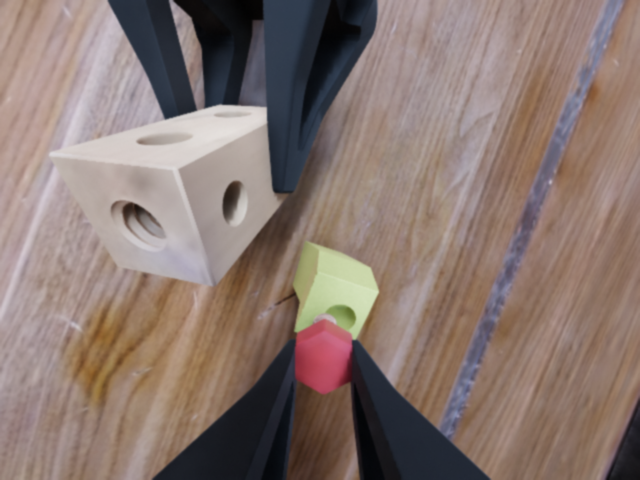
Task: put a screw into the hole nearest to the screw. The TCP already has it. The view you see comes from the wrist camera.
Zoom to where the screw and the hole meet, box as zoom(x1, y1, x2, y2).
zoom(270, 270, 430, 430)
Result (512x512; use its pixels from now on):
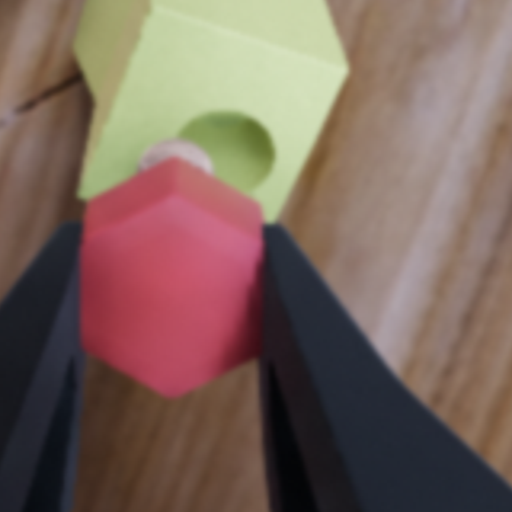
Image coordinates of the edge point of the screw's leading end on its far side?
[176, 209]
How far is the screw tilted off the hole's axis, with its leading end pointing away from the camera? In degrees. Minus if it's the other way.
12
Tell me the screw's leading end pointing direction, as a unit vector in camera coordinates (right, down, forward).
[0.03, -0.12, 0.99]
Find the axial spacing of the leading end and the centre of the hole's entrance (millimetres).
4.4 mm
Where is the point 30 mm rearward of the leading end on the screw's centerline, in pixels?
[173, 283]
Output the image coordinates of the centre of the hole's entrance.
[223, 154]
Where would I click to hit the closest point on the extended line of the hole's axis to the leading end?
[224, 172]
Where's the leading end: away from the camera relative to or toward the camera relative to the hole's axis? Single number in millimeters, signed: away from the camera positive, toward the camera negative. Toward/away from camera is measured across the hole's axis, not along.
0.2
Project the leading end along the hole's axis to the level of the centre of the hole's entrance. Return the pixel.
[175, 155]
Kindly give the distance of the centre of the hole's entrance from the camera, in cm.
13.9 cm
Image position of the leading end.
[175, 173]
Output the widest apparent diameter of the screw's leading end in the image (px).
78 px
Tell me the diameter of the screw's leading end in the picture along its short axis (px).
73 px
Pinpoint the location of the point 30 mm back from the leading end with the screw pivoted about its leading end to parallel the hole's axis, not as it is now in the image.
[170, 328]
